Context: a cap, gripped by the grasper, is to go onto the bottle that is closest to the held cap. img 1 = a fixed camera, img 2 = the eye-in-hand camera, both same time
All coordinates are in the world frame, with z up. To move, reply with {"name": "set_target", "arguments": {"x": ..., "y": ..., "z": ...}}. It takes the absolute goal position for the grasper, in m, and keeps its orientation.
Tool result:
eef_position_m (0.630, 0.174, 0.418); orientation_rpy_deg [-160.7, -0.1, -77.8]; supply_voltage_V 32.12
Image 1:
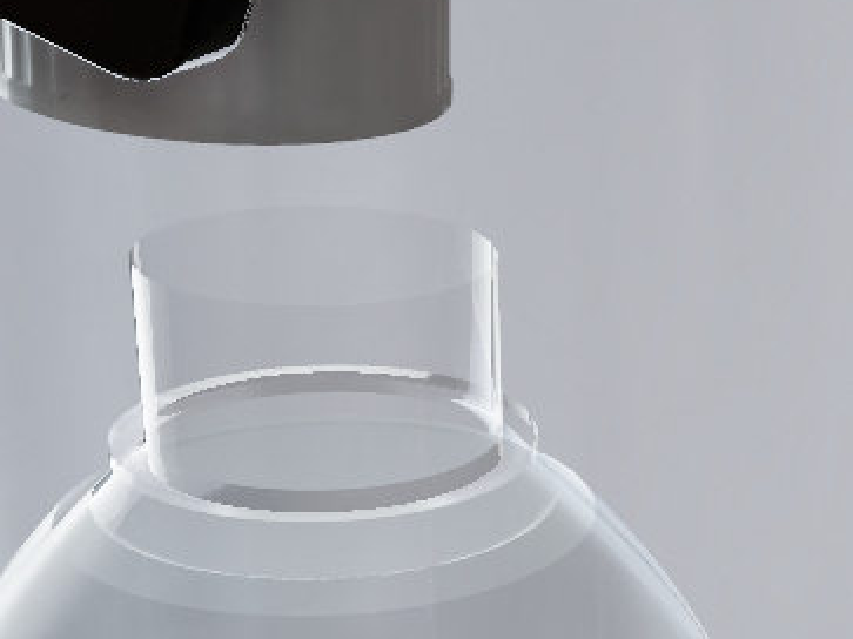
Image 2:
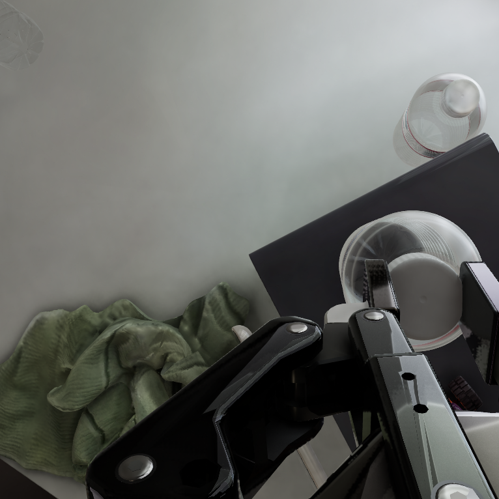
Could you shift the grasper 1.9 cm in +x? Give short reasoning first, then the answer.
Now at (0.630, 0.174, 0.418)
Move by (0.019, 0.000, 0.000)
x: 0.630 + 0.019 = 0.649
y: 0.174 + 0.000 = 0.174
z: 0.418 + 0.000 = 0.418
So: {"name": "set_target", "arguments": {"x": 0.649, "y": 0.174, "z": 0.418}}
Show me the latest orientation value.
[-160.7, -0.1, -77.8]
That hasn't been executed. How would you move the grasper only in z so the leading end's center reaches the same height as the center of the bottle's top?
{"name": "set_target", "arguments": {"x": 0.630, "y": 0.174, "z": 0.392}}
